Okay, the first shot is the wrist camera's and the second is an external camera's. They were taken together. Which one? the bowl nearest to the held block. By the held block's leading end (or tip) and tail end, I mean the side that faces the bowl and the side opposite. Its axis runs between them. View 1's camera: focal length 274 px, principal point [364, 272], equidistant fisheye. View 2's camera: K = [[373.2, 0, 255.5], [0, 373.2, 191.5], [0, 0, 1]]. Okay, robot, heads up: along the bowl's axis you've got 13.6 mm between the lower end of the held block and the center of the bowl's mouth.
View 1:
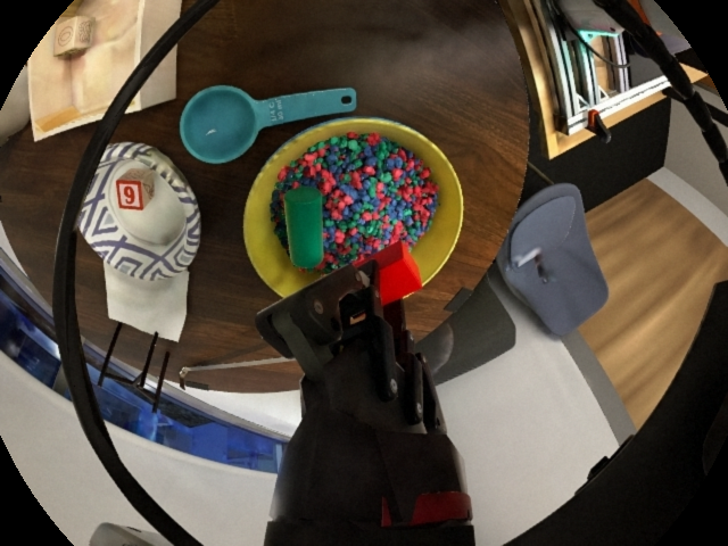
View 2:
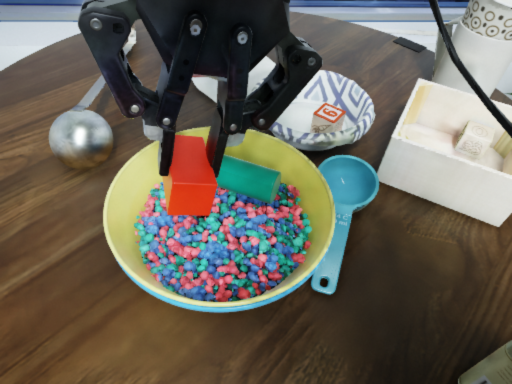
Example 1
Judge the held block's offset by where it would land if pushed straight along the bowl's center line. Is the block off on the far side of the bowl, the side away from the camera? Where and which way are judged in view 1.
Yes
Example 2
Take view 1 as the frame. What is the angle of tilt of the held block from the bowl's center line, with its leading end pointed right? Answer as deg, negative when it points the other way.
11
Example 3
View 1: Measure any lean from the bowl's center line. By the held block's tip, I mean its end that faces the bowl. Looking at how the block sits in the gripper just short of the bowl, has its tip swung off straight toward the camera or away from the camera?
Its tip has swung 11° away from the camera.
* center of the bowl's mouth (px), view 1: [359, 234]
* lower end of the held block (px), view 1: [377, 270]
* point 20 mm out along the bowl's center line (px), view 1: [364, 249]
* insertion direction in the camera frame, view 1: [-0.18, -0.65, 0.74]
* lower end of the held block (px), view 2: [183, 188]
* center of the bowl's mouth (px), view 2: [223, 199]
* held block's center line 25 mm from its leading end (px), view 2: [188, 161]
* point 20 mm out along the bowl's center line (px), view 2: [222, 181]
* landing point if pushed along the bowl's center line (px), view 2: [185, 200]
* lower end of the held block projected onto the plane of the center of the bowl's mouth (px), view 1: [373, 259]
